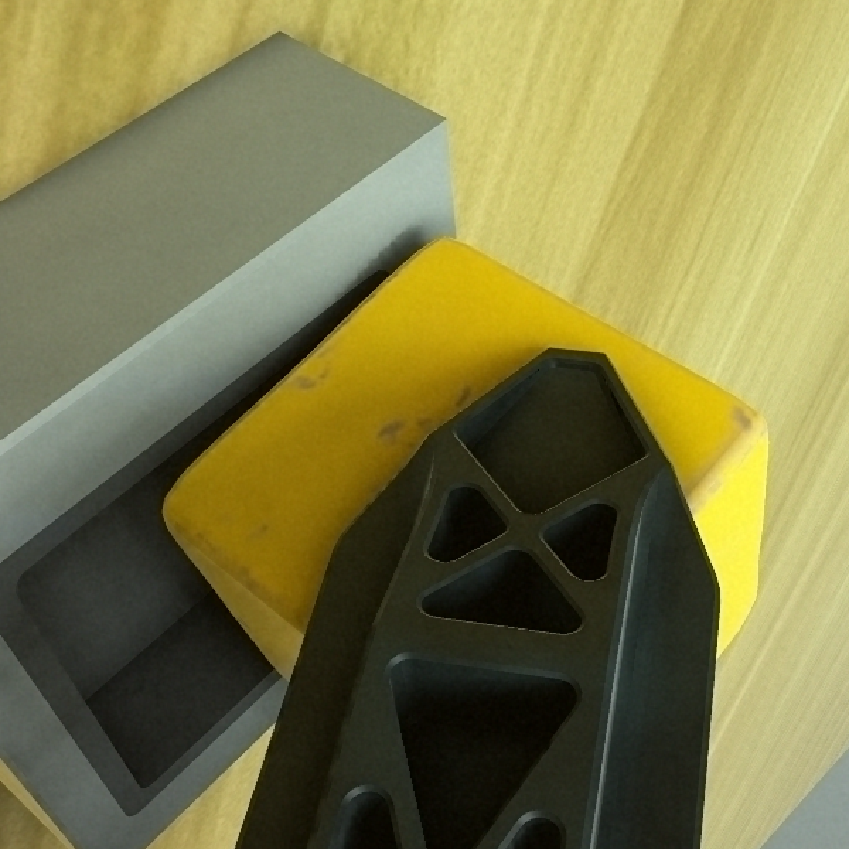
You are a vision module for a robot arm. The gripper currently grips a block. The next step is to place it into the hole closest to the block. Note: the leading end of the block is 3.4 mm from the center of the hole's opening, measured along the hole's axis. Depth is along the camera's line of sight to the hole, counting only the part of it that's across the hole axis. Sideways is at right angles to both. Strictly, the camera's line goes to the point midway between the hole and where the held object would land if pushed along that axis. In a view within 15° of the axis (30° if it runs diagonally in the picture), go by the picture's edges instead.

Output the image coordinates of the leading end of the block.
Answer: (350, 462)
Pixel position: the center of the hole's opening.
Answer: (251, 557)
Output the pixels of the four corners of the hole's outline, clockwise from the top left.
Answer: (8, 583), (371, 296), (410, 540), (143, 792)
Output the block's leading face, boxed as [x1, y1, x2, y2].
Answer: [140, 219, 498, 671]
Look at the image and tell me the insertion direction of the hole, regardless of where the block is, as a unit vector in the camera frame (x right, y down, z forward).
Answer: [-0.77, -0.50, 0.39]
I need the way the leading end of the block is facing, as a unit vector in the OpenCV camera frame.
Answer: [-0.76, -0.50, 0.41]
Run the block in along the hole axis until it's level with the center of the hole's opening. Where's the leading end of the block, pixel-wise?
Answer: (328, 446)
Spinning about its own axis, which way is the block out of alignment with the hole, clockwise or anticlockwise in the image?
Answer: It's out anticlockwise.
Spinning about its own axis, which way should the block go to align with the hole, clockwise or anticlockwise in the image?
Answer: It should go clockwise.
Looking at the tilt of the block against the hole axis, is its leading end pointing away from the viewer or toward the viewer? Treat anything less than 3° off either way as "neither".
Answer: neither
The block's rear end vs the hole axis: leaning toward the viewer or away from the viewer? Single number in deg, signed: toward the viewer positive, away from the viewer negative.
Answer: 1
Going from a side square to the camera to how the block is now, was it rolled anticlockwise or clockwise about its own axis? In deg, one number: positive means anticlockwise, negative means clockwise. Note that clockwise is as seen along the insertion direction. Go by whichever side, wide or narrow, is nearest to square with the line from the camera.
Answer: -16
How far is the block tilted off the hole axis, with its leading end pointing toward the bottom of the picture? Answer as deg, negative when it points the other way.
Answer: -1
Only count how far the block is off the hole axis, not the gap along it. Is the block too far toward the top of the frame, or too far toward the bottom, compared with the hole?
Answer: Too far toward the top
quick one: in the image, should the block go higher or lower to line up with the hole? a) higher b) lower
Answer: b
